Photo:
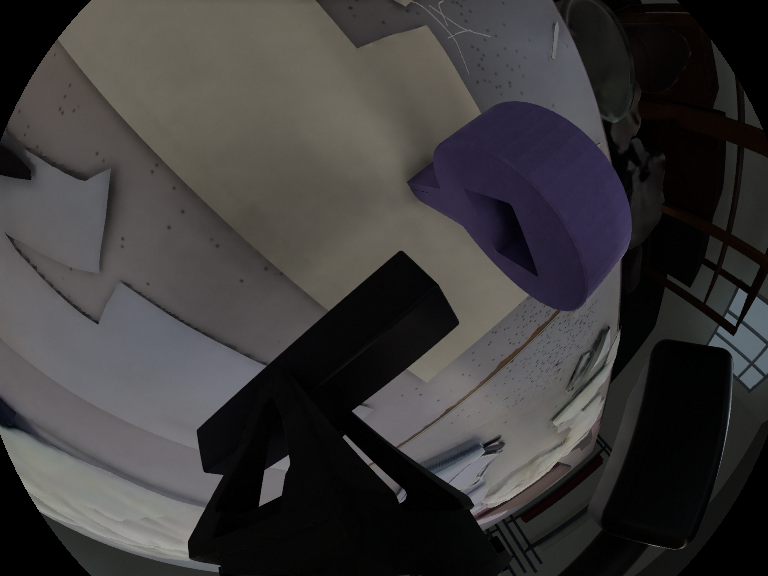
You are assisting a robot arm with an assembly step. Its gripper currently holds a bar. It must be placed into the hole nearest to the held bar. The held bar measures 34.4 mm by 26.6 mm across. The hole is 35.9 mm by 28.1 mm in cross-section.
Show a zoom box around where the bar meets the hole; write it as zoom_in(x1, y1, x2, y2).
zoom_in(220, 140, 600, 520)
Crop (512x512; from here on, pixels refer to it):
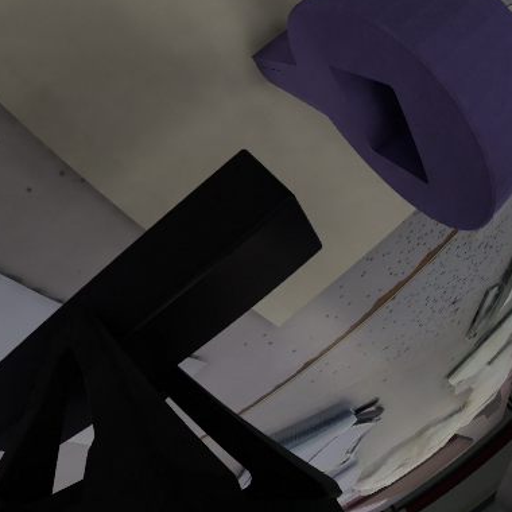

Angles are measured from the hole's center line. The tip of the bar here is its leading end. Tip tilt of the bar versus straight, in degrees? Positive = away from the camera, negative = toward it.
+3°

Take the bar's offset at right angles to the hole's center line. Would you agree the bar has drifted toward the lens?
No

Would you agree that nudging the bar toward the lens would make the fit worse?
No

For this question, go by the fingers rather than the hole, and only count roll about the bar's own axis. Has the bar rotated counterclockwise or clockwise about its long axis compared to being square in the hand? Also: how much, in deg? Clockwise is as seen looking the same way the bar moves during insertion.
13 deg clockwise

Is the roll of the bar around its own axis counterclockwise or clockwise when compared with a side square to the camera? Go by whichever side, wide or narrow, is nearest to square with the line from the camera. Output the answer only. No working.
Counterclockwise

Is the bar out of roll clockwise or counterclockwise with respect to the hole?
Clockwise
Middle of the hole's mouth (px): [380, 124]
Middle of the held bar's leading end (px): [286, 198]
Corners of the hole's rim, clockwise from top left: [327, 64], [392, 86], [430, 185], [372, 150]
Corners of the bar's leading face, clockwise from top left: [243, 145], [295, 194], [325, 247], [280, 201]
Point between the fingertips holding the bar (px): [114, 343]
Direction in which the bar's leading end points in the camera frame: [0.76, -0.65, -0.02]
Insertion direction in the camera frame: [0.76, -0.65, -0.08]
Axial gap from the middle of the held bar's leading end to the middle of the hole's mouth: 34 mm
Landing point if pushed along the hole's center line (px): [363, 131]
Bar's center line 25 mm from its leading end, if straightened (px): [226, 249]
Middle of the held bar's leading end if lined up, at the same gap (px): [293, 201]
